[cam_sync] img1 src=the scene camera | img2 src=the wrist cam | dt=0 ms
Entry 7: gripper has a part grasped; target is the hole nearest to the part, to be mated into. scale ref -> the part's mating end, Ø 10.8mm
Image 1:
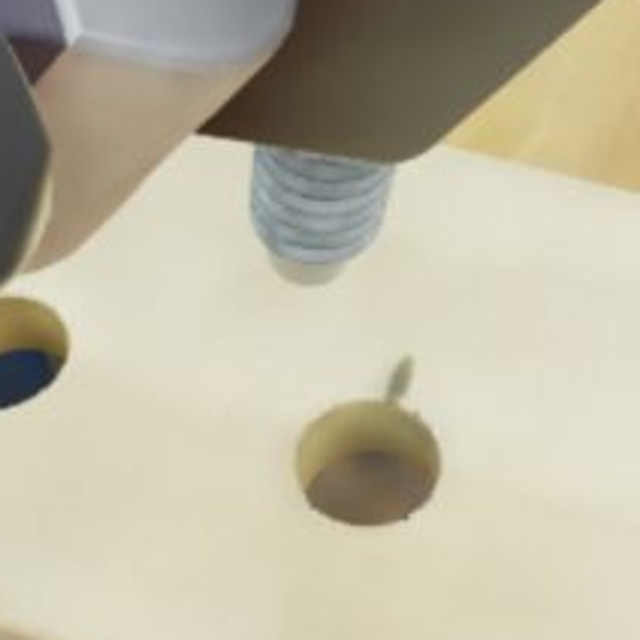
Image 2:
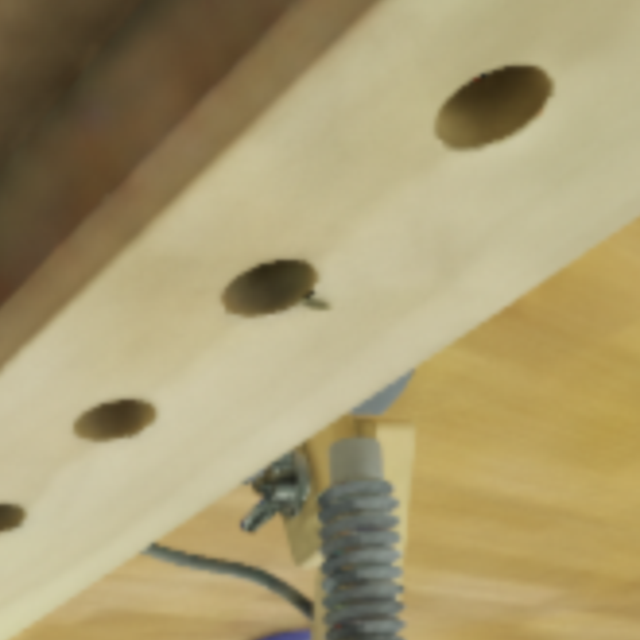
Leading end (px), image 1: (307, 252)
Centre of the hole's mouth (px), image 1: (368, 460)
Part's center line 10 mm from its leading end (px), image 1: (319, 190)
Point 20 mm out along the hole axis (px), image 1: (364, 344)
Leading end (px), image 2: (354, 444)
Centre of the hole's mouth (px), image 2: (270, 290)
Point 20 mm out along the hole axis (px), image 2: (302, 408)
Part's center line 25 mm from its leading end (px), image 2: (364, 619)
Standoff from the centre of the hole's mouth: 28 mm
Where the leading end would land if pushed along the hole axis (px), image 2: (305, 271)
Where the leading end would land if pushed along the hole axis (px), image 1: (321, 428)
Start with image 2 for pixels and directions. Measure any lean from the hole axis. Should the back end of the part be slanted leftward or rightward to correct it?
It should be slanted rightward.
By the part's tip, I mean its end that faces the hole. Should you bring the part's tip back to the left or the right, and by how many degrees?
The left, 12°
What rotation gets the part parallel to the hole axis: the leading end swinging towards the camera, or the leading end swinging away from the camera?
Away
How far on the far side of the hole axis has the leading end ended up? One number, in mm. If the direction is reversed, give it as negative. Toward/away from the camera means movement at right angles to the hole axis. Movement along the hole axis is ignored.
-2
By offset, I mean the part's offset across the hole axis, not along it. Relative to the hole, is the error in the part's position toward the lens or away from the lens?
Toward the lens
